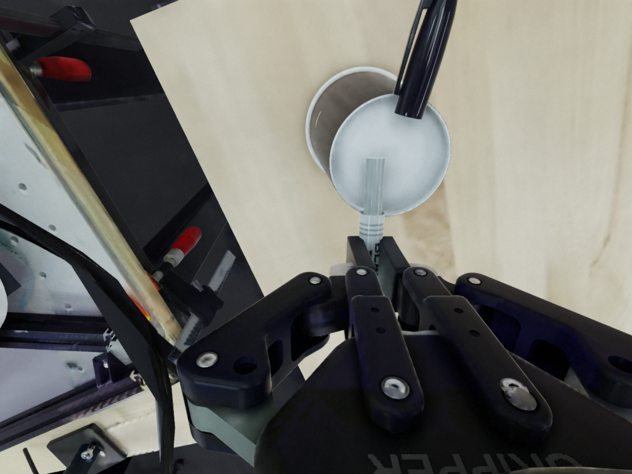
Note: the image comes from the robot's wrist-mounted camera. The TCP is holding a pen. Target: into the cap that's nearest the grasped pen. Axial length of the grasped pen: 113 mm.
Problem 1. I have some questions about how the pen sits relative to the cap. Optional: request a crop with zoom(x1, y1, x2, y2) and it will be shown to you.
zoom(310, 100, 470, 260)
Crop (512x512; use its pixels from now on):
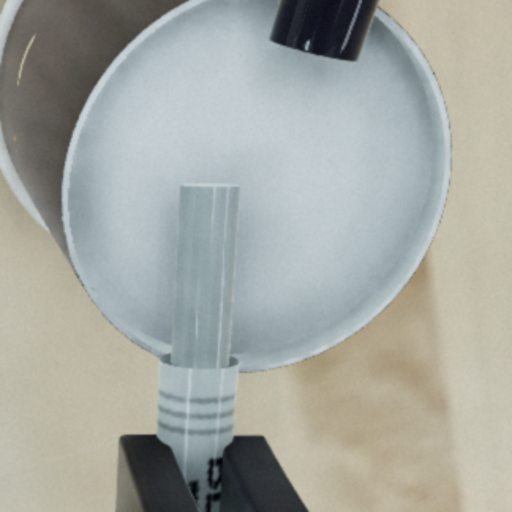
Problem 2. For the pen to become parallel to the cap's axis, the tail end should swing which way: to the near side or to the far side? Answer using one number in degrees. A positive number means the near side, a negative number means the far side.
-7
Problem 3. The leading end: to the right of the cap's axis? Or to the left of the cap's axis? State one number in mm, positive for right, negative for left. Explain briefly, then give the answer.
Leading end at (209, 185), cap at (312, 51)
Gap along the axis ≈ 20.8 mm
Pushed straight in, it lands at (253, 38)
Its miss has a component of 61.0 px left
Scale that way ≈ 7.25 px/mm
Offset = 61.0 / 7.25 = 8.4 mm
Answer: -8.4
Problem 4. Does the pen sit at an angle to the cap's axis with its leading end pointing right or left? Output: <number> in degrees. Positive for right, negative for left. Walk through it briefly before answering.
Leading end at (209, 185)
30 mm back along its center line: (198, 381)
If it were straight, that would be at (156, 367)
The difference has a component of 44.5 px right
At about 6.34 px/mm, that's 44.5 / 6.34 = 7.0 mm
Its tail end leans asin(7.0 / 30) = 13° that way, so its leading end points left
Answer: -13
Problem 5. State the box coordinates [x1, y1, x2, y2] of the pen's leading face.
[179, 183, 240, 186]
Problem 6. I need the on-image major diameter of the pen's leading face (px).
61 px
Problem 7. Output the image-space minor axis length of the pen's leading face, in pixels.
3 px
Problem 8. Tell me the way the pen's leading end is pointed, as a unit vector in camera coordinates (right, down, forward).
[0.00, -0.95, -0.30]
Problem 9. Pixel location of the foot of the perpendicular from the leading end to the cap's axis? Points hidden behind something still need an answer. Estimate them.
(266, 196)
